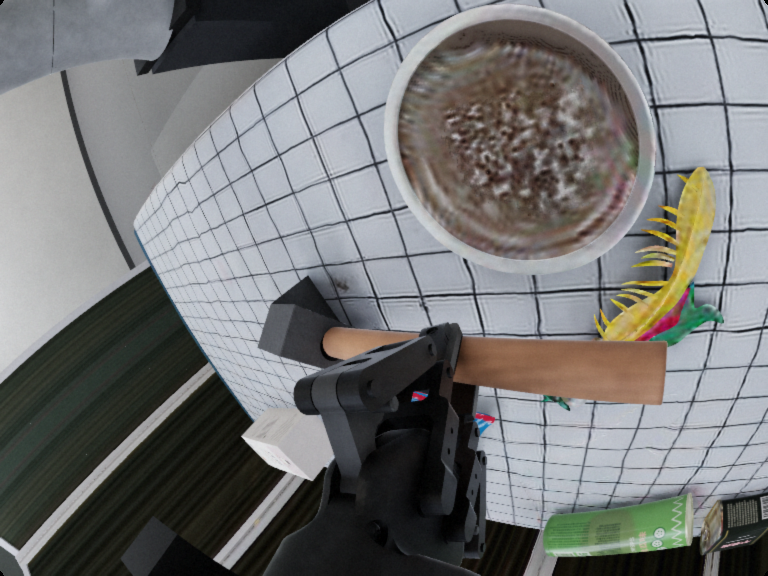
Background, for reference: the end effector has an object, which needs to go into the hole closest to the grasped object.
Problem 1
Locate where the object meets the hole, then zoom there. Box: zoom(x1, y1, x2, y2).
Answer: zoom(300, 280, 400, 380)
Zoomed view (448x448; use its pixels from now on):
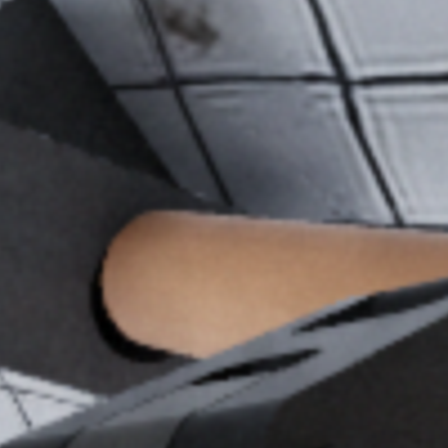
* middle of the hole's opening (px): (151, 294)
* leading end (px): (159, 278)
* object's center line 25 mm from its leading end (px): (233, 289)
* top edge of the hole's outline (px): (164, 225)
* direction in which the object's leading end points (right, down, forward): [-0.65, 0.05, 0.76]
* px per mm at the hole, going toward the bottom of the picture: 5.2
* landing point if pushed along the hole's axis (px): (155, 277)
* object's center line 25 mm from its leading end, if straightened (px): (233, 292)
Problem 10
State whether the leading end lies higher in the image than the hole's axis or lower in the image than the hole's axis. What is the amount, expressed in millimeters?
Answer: 3.3 mm higher
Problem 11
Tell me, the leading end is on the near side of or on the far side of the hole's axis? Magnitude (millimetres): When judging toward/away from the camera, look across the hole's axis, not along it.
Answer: 0.2 mm to the far side
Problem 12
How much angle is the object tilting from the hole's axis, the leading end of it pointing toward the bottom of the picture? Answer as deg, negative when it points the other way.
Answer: 1
